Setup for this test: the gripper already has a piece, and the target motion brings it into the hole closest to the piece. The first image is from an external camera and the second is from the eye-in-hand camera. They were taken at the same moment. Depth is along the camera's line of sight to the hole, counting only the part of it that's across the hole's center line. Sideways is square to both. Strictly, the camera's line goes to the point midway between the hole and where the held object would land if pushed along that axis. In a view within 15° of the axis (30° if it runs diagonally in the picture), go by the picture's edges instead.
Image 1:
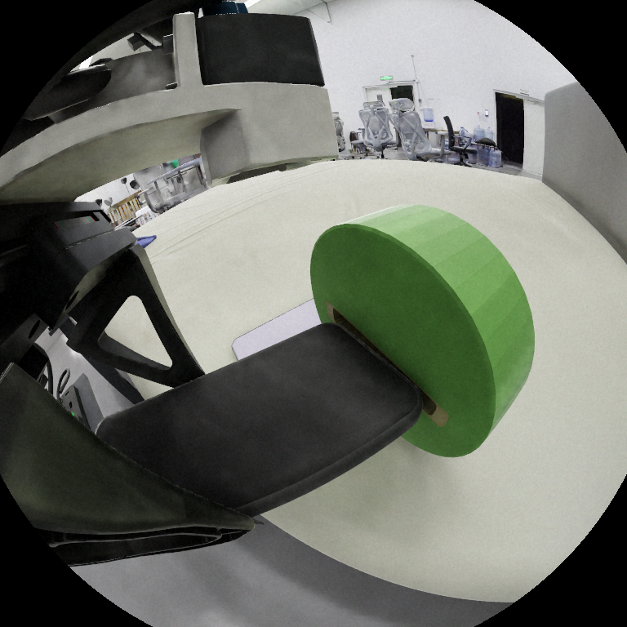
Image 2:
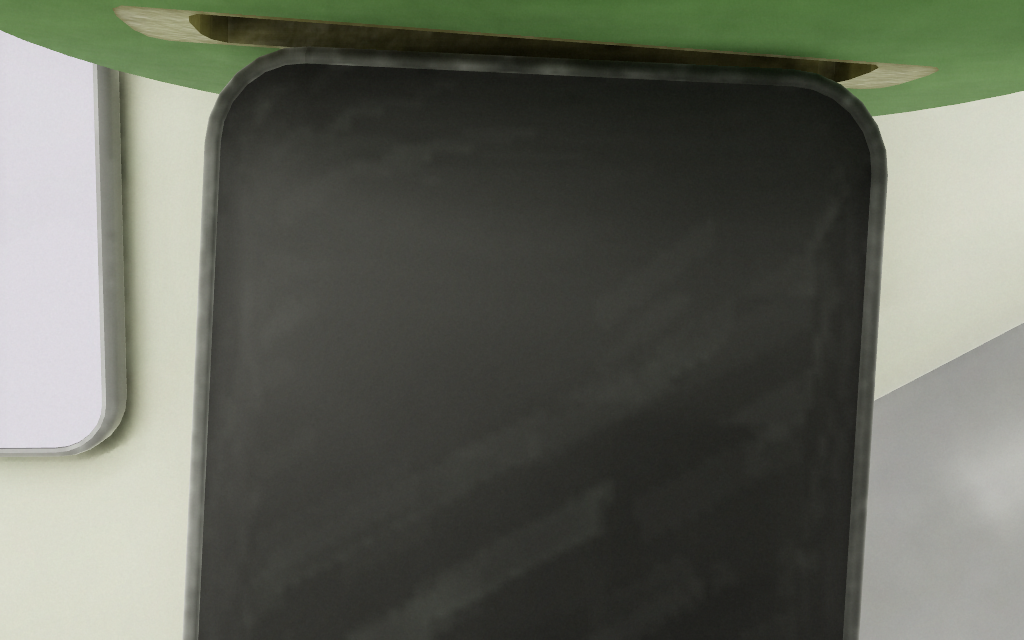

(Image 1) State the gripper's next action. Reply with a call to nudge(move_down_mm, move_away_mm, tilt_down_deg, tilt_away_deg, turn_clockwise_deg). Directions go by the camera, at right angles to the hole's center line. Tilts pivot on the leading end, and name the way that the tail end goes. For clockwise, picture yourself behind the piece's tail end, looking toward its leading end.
nudge(-0.1, 0.2, 3, 3, 9)
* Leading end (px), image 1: (375,357)
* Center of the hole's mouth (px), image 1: (377,356)
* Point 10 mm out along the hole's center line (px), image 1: (361,367)
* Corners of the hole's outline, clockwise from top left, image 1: (332,306), (438,406), (431,417), (334,321)
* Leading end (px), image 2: (548,64)
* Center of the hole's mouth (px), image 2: (547,53)
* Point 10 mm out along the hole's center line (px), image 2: (543,142)
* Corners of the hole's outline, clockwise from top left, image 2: (180,12), (888,65), (833,85), (207,41)
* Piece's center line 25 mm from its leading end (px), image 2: (536,282)
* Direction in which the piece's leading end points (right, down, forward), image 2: [0.05, -1.00, -0.02]
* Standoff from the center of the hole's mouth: 1.2 mm
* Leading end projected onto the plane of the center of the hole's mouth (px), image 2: (548,53)
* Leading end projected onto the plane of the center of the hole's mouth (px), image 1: (377,356)
